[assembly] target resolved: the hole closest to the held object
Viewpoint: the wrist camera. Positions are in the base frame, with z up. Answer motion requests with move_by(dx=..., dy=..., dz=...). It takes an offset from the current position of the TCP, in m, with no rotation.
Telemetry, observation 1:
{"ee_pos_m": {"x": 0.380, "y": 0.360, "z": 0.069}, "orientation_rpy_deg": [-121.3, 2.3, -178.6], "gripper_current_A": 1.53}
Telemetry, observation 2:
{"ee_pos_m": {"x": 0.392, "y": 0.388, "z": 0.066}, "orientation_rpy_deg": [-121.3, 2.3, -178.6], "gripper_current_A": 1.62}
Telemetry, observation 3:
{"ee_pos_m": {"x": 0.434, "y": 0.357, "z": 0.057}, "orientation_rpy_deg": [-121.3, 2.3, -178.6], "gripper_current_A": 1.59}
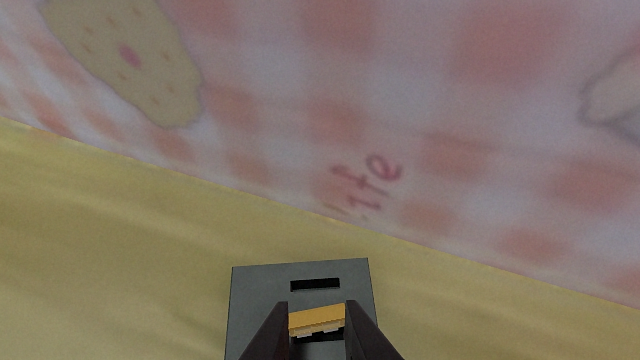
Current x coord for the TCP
0.434 m
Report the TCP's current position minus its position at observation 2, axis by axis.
{"x": 0.042, "y": -0.031, "z": -0.009}
